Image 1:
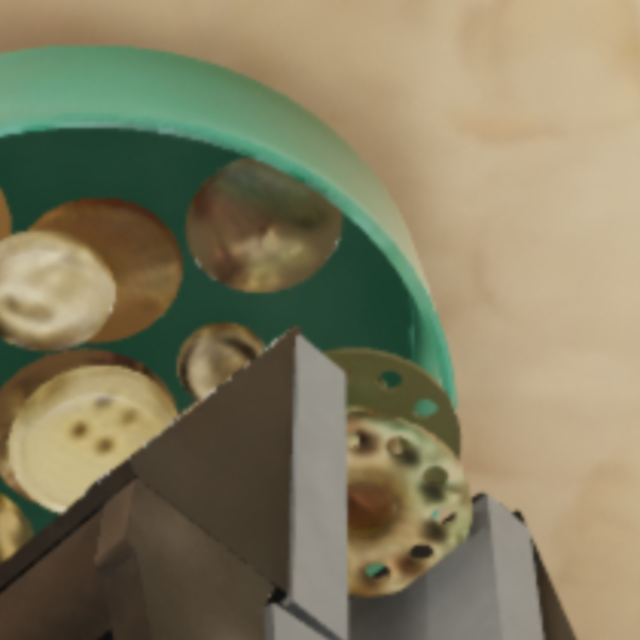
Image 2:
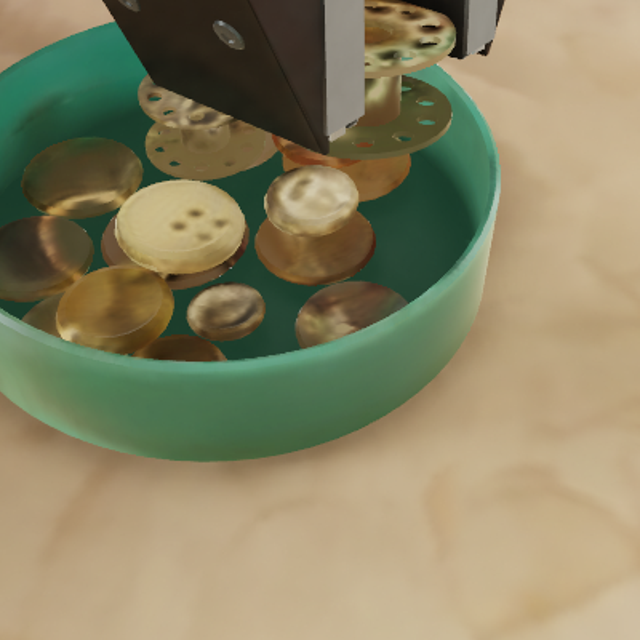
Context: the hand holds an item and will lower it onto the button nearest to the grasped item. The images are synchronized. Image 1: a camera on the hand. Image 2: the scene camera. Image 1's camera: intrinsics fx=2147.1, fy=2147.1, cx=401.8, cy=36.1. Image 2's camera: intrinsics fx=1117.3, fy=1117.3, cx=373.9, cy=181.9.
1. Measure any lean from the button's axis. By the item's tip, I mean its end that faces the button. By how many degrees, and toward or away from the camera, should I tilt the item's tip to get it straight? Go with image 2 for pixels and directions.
7 degrees, away from the camera.
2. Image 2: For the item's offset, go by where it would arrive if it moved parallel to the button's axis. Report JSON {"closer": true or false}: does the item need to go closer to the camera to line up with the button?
{"closer": false}
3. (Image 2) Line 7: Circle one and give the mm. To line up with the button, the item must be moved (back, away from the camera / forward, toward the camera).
Back, away from the camera, 5 mm
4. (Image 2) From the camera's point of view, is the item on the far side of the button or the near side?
The near side
